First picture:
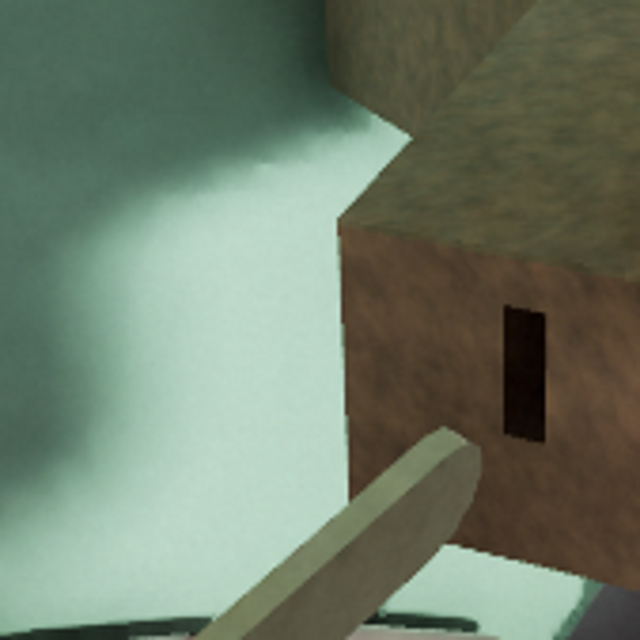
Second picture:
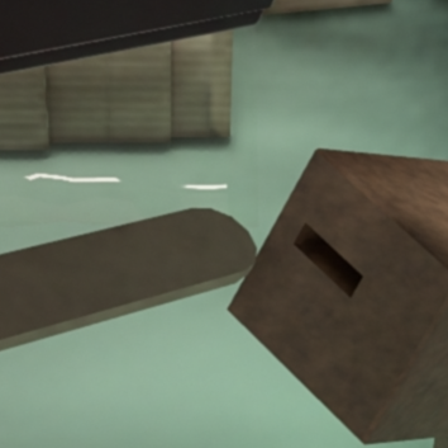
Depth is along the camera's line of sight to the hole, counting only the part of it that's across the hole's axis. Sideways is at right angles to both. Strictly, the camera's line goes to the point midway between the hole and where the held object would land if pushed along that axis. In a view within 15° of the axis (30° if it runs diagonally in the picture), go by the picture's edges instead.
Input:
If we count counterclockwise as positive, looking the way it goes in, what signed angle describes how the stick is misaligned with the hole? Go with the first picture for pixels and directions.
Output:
-11.1°
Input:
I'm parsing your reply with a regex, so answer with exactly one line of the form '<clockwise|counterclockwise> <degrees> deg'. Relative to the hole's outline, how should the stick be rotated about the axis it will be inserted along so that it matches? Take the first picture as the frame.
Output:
counterclockwise 11.1 deg
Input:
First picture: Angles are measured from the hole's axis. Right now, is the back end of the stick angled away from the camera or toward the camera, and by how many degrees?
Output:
Away from the camera, 9.1 degrees
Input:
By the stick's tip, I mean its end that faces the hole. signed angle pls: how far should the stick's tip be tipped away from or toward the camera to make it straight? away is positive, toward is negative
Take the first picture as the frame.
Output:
+9.1°
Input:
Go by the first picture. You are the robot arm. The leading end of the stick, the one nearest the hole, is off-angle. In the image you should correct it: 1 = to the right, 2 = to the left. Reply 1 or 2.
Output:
2
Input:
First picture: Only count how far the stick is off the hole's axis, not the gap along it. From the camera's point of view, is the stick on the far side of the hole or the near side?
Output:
The near side
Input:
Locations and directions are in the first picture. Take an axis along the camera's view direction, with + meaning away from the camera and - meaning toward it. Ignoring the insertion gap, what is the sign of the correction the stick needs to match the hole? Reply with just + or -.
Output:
+
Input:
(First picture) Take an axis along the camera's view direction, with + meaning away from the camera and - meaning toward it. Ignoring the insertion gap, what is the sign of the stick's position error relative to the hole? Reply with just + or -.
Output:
-
